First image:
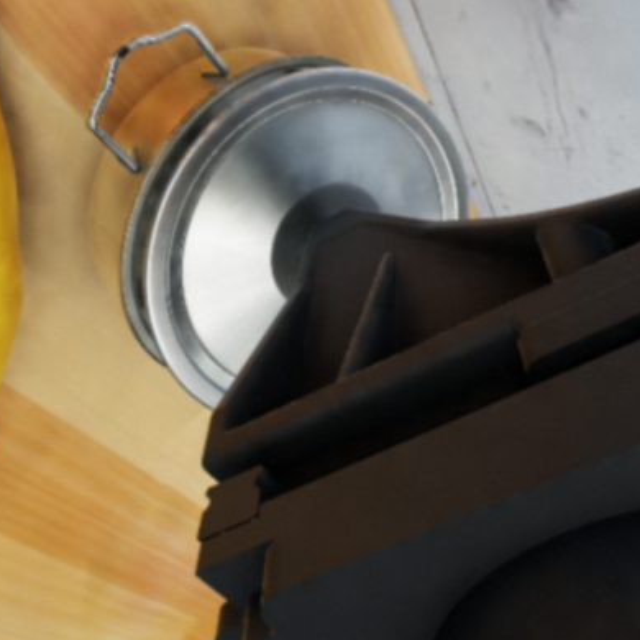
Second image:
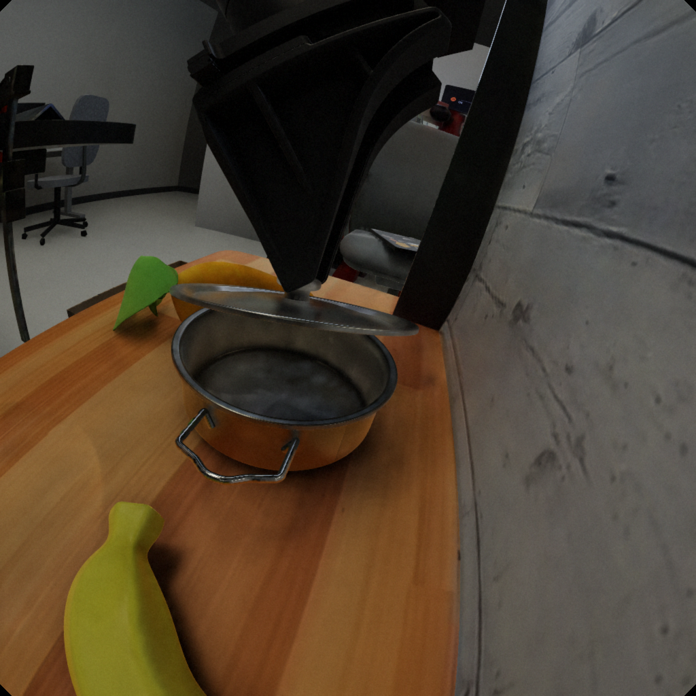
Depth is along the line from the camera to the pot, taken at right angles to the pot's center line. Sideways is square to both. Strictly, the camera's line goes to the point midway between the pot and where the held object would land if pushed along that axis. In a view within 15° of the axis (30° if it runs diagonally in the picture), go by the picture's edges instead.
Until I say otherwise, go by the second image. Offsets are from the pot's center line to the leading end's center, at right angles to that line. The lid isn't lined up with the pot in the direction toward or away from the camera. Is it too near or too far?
Too near
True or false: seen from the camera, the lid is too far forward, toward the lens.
True
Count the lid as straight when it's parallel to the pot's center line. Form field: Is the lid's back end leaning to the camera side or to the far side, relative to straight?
The back end leans 18° to the far side.
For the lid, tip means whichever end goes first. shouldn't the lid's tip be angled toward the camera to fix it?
no
